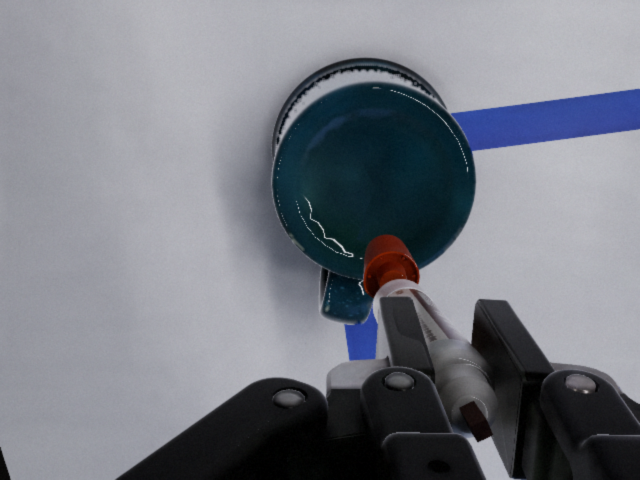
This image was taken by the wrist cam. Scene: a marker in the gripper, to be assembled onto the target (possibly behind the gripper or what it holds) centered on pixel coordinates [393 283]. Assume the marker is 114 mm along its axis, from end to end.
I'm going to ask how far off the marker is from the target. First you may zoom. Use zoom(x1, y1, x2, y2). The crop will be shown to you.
zoom(350, 250, 450, 350)
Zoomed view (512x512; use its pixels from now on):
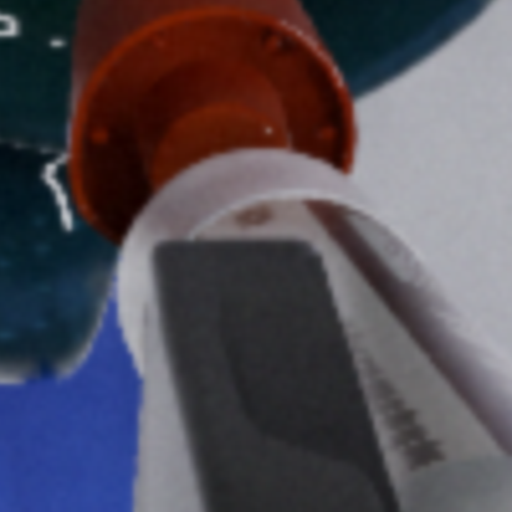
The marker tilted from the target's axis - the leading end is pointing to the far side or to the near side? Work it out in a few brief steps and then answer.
If it were straight, the marker would be seen about 24° from end-on
It's seen about 13° from end-on
Its tail end leans 24 - 13 = 11° to the near side, so its leading end points to the far side
Final answer: Far side
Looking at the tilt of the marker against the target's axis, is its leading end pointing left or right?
Left
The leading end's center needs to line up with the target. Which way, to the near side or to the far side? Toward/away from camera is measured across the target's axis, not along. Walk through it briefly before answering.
Leading end at (258, 288), target at (222, 173)
Gap along the axis ≈ 3.9 mm
Pushed straight on, it lands at (252, 263)
Its miss has a component of 94.4 px to the far side
Scale that way ≈ 14.7 px/mm
Offset = 94.4 / 14.7 = 6.4 mm
Final answer: Near side
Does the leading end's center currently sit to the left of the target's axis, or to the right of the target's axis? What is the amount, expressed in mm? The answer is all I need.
0.4 mm right
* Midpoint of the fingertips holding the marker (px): (457, 456)
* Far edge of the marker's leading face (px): (295, 423)
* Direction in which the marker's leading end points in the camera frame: [-0.02, -0.10, 0.99]
